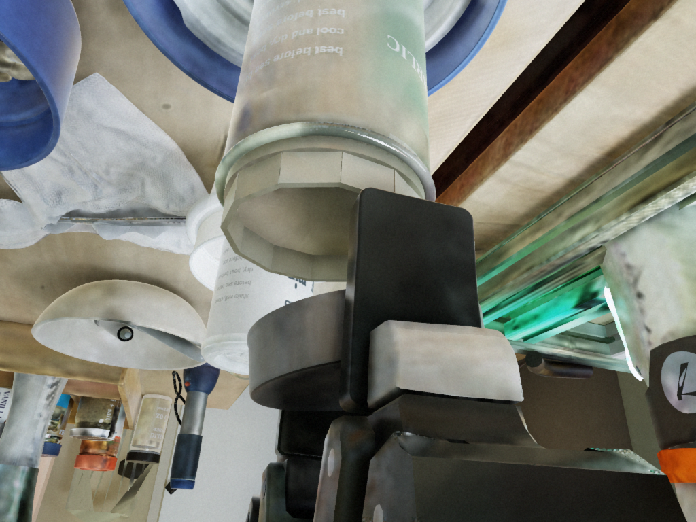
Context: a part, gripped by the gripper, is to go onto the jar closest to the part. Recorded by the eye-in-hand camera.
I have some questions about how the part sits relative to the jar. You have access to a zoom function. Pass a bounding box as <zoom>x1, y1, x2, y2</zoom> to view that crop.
<zoom>140, 80, 570, 510</zoom>
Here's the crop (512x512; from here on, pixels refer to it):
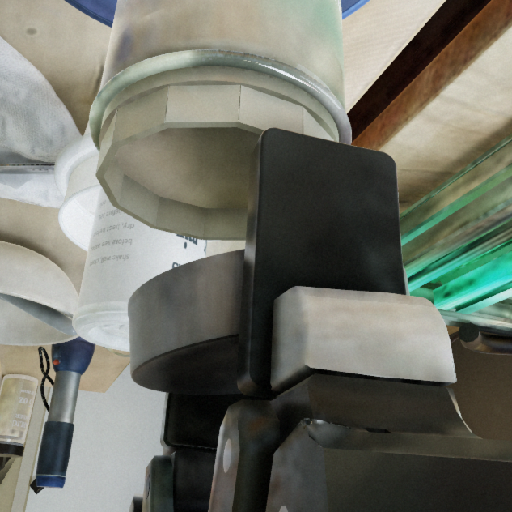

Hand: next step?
Swing the part's tail end 8.8° left, pivoting on its leading end. Move the part 10 mm left and 7 mm towards the camera. Then guide it straight on.

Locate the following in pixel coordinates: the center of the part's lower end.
[267, 298]

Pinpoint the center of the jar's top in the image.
[217, 191]

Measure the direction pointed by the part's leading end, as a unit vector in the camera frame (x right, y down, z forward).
[-0.11, -0.89, 0.43]
